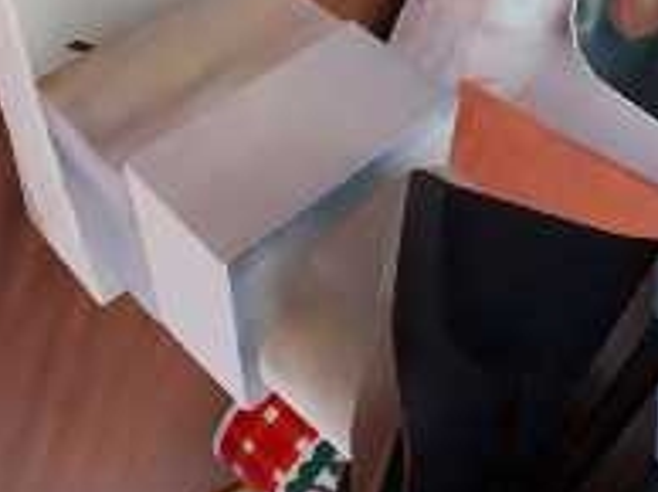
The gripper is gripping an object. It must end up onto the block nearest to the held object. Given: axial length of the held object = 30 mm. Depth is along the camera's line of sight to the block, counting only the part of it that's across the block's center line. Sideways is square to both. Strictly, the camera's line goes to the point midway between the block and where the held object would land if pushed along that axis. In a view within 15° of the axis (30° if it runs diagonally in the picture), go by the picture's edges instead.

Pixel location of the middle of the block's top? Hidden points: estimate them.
(348, 267)
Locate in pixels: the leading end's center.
(363, 279)
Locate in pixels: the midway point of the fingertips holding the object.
(516, 319)
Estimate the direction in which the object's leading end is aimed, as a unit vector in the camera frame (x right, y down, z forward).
[-0.72, -0.49, 0.49]
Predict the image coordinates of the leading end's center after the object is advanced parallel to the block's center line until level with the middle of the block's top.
(355, 272)
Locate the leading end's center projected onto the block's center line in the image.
(356, 274)
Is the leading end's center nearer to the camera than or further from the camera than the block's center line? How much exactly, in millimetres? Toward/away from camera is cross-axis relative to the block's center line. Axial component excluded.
Further, 2 mm
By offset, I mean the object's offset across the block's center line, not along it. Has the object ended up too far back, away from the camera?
Yes
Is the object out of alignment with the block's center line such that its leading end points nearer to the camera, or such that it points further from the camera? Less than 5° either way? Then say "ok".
ok
